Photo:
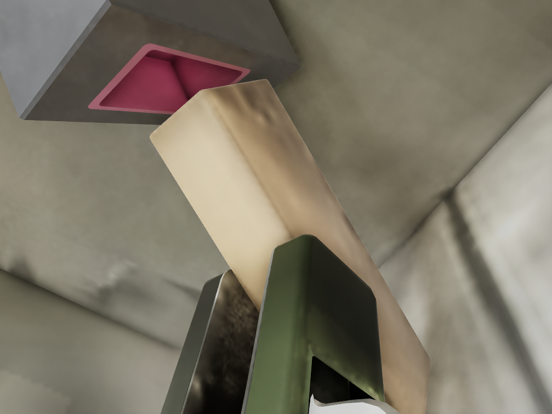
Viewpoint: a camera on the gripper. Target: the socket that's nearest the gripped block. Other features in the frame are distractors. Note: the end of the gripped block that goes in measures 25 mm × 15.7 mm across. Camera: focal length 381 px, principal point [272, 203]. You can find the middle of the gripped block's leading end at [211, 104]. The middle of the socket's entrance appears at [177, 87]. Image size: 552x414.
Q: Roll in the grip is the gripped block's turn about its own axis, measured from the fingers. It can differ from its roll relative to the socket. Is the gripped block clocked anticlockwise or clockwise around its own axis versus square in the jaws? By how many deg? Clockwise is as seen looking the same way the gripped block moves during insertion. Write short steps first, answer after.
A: Across its leading end, its midline runs from [187, 124] to [238, 81]
Square in the fingers, that would run from [186, 124] to [239, 81]
So it's rolled about 2° anticlockwise
Final answer: anticlockwise, 2°

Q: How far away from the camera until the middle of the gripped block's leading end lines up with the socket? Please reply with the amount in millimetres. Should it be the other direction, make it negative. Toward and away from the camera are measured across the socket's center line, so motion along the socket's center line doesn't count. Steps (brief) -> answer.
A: Leading end at [211, 104], socket at [177, 87]
Gap along the axis ≈ 6.7 mm
Pushed straight in, it lands at [198, 74]
Its miss has a component of 3.3 px nearer to the camera
Scale that way ≈ 2.43 px/mm
Offset = 3.3 / 2.43 = 1.4 mm
Final answer: 1.4

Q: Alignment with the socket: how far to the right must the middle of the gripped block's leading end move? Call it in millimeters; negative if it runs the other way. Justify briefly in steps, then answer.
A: Leading end at [211, 104], socket at [177, 87]
Gap along the axis ≈ 6.7 mm
Pushed straight in, it lands at [198, 74]
Its miss has a component of 24.3 px to the right
Scale that way ≈ 5.0 px/mm
Offset = 24.3 / 5.0 = 4.9 mm
Final answer: -4.9

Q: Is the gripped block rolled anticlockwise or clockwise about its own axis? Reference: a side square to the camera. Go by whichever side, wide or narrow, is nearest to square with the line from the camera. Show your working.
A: Across its leading end, its midline runs from [187, 124] to [238, 81]
Square to the camera, that would run from [178, 124] to [244, 83]
So it's rolled about 33° anticlockwise
Final answer: anticlockwise

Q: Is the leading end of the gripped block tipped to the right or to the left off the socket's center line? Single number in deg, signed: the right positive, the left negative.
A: -8

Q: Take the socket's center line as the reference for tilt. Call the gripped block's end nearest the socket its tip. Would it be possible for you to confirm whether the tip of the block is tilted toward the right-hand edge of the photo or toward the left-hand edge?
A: It is tilted toward the left-hand edge.

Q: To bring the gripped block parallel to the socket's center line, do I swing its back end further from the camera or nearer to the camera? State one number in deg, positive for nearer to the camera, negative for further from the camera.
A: 10

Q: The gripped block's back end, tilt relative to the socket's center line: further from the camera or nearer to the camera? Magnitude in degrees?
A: further, 10°

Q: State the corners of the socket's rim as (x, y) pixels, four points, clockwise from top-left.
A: [150, 48], [244, 72], [195, 113], [97, 105]

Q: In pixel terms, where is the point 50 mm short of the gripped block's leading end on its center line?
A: [341, 312]

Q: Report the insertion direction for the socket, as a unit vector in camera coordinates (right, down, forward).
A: [-0.42, -0.90, 0.10]

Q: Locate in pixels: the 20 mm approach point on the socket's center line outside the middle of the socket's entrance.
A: [217, 176]

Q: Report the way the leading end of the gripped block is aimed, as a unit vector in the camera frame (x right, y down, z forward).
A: [-0.53, -0.84, -0.09]

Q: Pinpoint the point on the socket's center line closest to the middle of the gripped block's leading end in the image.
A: [190, 116]

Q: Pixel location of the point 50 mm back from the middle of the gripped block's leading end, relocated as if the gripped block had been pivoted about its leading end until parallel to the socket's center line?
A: [322, 342]
